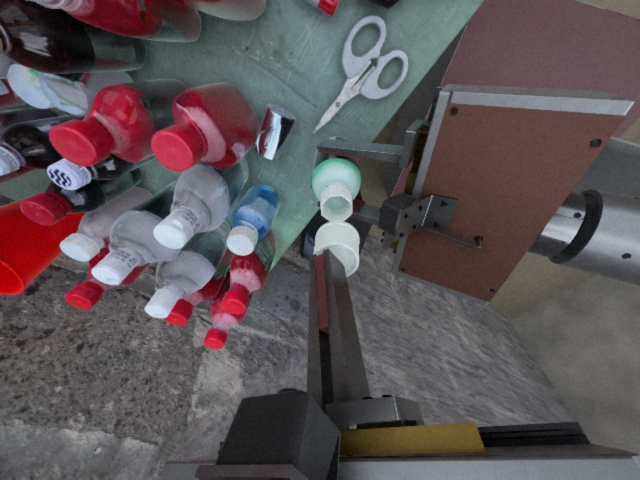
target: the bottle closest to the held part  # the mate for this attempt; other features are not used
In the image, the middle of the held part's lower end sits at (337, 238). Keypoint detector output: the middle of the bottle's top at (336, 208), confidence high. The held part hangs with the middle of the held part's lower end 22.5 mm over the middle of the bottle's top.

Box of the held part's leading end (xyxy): [315, 219, 359, 255]
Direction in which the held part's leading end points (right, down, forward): [0.10, -0.57, 0.82]
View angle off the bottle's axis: 31 degrees
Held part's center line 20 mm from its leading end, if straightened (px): (337, 257)
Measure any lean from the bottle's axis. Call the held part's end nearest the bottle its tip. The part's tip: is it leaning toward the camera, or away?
away
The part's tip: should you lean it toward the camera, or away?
toward
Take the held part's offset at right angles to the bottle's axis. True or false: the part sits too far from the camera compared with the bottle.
True
